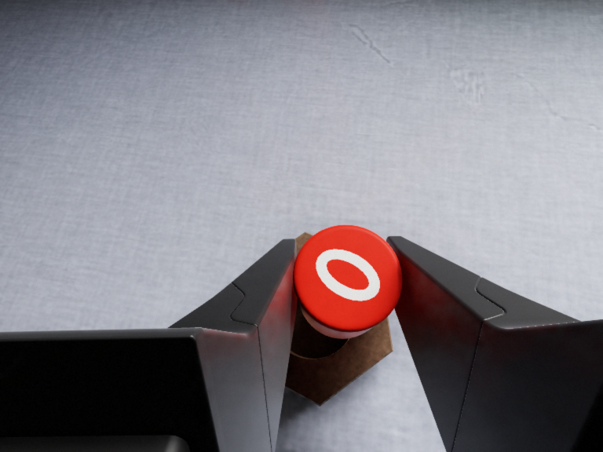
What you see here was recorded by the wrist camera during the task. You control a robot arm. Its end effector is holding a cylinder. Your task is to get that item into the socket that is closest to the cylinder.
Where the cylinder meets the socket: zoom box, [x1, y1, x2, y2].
[250, 110, 520, 380]
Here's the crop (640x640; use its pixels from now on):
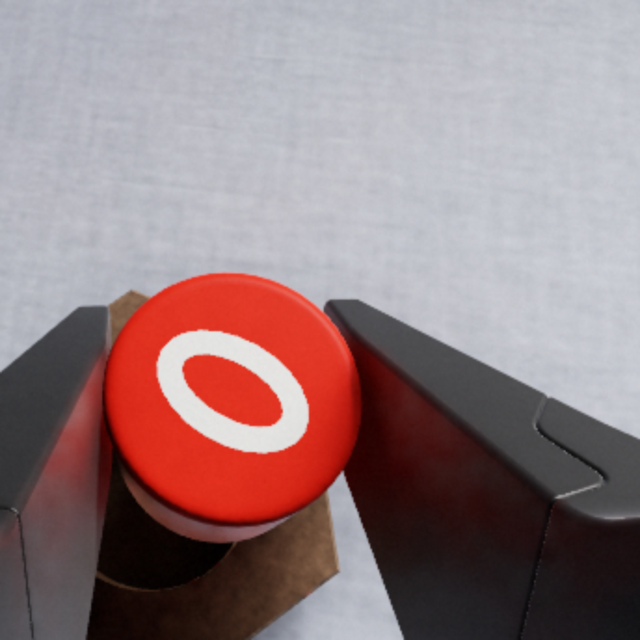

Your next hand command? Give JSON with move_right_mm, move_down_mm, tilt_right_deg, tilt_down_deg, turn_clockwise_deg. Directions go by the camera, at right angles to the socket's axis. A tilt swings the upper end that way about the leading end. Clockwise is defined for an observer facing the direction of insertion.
{"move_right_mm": -9.7, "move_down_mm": 5.4, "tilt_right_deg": -2, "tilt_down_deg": 1, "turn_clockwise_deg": 0}

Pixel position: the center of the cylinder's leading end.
(215, 437)

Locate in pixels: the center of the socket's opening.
(147, 478)

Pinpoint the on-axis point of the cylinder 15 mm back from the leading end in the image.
(222, 416)

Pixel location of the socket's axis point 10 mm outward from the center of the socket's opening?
(144, 469)

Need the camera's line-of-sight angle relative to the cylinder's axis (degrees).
11

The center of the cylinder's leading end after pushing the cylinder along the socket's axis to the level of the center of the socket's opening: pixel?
(215, 438)
